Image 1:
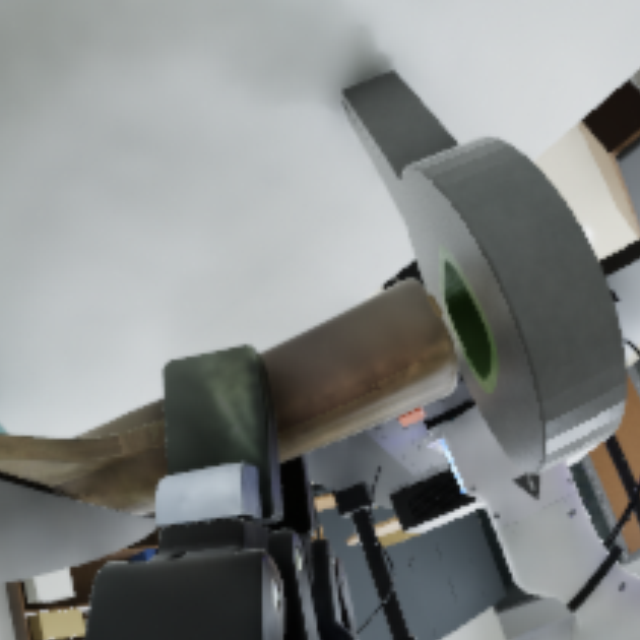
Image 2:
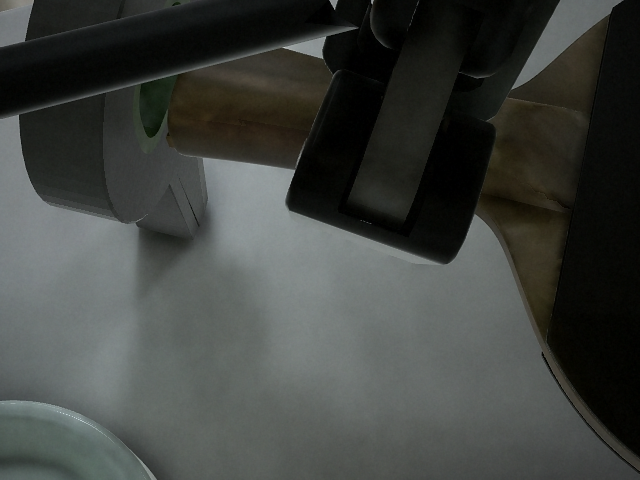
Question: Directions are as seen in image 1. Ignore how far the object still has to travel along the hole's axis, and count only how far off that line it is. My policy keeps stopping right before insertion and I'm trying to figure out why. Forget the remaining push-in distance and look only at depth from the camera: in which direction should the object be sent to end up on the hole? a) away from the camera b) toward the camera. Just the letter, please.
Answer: a

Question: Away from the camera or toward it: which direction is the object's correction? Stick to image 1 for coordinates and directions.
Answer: Away from the camera.

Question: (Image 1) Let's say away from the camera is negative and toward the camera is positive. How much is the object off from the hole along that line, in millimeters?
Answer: +5.3 mm

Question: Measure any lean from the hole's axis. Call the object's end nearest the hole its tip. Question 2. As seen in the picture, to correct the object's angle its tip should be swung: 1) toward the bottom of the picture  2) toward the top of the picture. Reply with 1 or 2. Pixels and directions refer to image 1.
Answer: 1
